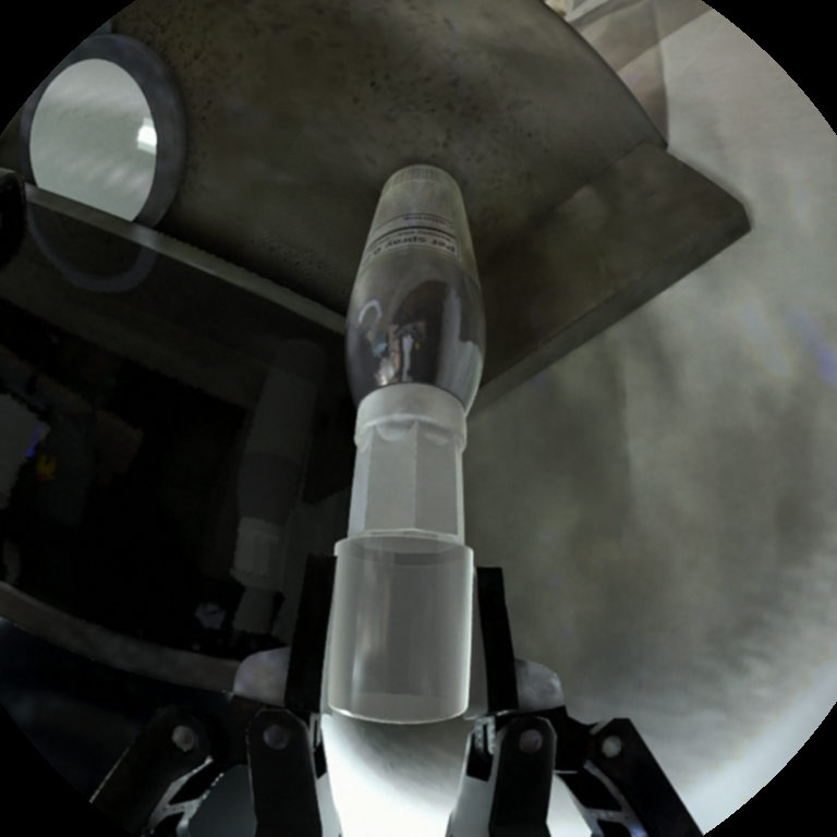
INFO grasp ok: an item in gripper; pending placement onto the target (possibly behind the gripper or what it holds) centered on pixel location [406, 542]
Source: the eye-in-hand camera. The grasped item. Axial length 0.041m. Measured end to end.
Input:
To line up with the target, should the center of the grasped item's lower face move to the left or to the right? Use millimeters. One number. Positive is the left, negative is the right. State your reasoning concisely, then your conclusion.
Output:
Leading end at (403,553), target at (406,542)
Gap along the axis ≈ 2.3 mm
Pushed straight on, it lands at (404,545)
Its miss has a component of 2.2 px to the left
Scale that way ≈ 3.87 px/mm
Offset = 2.2 / 3.87 = 0.6 mm
Final answer: -0.6
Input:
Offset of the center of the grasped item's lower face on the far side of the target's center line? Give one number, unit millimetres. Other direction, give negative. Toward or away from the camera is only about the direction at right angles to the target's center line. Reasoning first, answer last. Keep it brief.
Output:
Leading end at (403,553), target at (406,542)
Gap along the axis ≈ 2.3 mm
Pushed straight on, it lands at (404,545)
Its miss has a component of 2.3 px further from the camera
Scale that way ≈ 0.79 px/mm
Offset = 2.3 / 0.79 = 2.9 mm
Final answer: 2.9
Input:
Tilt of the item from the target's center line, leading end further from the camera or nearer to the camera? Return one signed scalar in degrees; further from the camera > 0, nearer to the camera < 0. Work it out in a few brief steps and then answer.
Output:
If it were straight, the item would be seen about 79° from end-on
It's seen about 77° from end-on
Its tail end leans 79 - 77 = 2° nearer to the camera, so its leading end points further from the camera
Final answer: 2
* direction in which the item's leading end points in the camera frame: [0.03, -0.82, 0.58]
